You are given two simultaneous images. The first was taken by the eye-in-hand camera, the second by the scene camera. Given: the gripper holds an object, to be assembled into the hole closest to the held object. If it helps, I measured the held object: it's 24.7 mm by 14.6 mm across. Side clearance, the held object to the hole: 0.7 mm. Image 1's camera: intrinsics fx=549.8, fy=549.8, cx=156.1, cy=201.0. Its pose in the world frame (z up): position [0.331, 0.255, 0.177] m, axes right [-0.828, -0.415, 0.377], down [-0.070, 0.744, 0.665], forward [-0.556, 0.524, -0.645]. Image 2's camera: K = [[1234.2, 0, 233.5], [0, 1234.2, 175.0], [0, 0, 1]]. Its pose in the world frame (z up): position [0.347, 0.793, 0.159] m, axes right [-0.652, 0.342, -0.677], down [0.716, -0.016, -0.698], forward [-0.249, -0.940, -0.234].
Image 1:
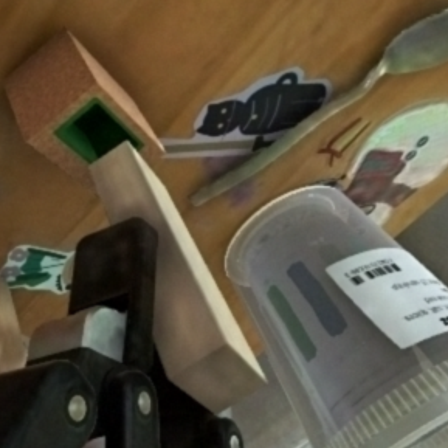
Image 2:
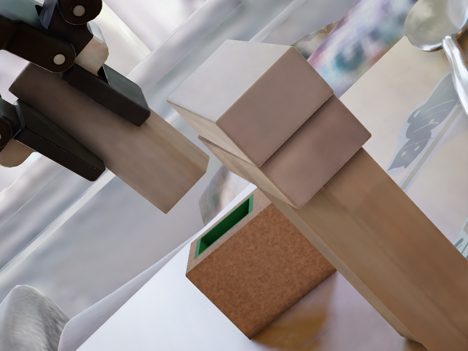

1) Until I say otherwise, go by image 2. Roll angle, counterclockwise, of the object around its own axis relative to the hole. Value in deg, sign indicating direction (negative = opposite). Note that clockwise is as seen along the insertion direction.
-5
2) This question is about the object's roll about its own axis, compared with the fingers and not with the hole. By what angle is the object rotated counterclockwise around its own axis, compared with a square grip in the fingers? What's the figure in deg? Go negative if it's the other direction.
-6
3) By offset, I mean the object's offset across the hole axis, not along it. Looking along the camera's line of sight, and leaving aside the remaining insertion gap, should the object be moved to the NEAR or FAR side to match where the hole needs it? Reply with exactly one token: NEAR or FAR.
NEAR
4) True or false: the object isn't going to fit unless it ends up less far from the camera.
True
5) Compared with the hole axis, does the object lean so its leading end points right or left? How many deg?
right, 7°
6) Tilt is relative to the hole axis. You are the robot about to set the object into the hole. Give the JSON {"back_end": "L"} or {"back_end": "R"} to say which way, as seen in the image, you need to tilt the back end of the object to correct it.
{"back_end": "R"}
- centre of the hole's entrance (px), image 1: [101, 139]
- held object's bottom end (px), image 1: [127, 176]
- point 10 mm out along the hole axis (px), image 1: [110, 157]
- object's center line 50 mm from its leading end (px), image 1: [181, 294]
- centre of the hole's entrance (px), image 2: [224, 226]
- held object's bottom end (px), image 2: [188, 185]
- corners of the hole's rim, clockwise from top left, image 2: [200, 238], [249, 197], [248, 213], [198, 255]
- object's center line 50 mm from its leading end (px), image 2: [85, 103]
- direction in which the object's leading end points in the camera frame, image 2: [0.76, 0.62, 0.22]
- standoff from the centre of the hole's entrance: 21.0 mm
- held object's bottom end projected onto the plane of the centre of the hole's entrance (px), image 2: [225, 223]
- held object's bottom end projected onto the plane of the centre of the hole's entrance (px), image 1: [106, 137]
